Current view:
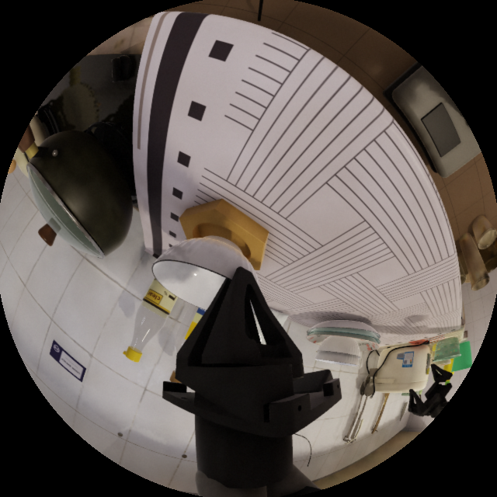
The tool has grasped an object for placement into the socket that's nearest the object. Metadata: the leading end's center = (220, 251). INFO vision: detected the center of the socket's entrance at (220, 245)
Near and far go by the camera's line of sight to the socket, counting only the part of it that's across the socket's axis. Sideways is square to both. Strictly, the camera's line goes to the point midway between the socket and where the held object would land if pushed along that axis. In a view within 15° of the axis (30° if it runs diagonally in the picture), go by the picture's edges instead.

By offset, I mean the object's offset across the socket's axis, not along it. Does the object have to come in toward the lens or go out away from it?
out
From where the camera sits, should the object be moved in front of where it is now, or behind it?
behind
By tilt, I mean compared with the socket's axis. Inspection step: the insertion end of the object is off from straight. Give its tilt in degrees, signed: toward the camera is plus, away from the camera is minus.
-6°
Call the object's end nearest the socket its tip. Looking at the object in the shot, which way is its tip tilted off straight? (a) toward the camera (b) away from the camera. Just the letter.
b
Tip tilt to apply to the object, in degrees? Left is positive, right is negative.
-4°
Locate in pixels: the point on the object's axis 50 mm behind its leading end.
(205, 290)
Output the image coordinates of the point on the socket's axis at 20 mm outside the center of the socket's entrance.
(213, 258)
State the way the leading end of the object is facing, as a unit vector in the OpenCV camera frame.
[0.22, -0.76, 0.60]
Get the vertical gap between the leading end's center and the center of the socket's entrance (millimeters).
18.3 mm
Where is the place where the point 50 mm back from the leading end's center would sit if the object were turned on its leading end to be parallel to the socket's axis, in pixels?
(201, 290)
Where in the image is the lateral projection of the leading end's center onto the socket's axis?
(214, 257)
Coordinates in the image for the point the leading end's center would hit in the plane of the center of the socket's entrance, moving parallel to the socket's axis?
(226, 239)
